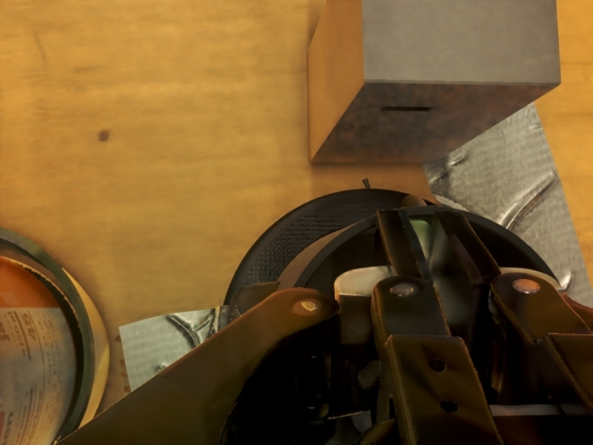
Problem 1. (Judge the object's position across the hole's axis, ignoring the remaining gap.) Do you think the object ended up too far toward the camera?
No

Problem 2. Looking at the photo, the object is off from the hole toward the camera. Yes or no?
No

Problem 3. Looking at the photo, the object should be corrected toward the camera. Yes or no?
Yes
